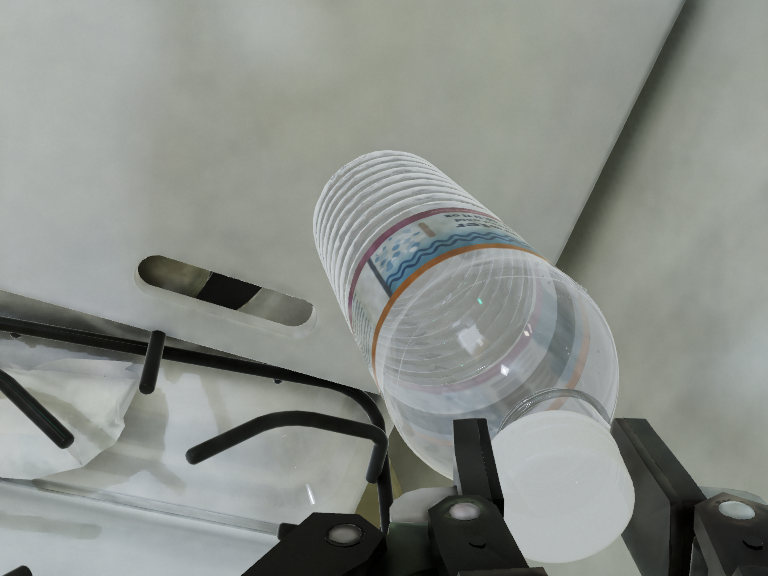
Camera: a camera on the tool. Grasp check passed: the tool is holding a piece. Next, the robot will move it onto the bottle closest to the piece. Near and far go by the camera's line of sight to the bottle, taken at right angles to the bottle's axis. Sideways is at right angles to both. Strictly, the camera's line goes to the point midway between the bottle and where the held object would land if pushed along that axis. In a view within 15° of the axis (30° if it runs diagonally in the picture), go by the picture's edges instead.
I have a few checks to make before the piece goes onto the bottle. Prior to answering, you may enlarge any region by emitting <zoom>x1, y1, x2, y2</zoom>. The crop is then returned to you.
<zoom>330, 246, 660, 576</zoom>
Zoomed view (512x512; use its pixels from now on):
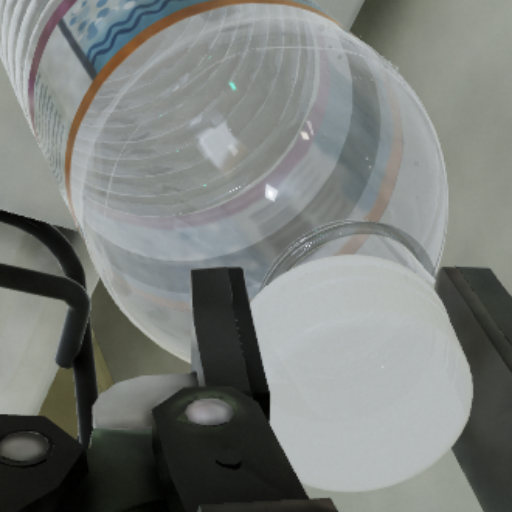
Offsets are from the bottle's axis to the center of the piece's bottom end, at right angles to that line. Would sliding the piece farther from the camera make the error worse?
No
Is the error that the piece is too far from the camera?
No
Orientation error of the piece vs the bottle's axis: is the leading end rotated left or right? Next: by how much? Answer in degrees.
11 degrees right
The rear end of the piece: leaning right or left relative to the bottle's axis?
left
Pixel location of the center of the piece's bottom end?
(340, 347)
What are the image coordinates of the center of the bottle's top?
(350, 310)
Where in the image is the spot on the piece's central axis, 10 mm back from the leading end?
(358, 397)
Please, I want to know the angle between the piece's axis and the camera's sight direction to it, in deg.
39
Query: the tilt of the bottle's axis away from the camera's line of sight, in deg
41
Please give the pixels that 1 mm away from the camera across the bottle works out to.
5.4
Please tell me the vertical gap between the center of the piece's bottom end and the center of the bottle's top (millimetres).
15
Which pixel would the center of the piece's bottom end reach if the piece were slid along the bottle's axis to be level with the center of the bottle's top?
(296, 285)
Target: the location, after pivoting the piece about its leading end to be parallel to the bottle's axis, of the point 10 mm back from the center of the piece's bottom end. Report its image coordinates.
(373, 393)
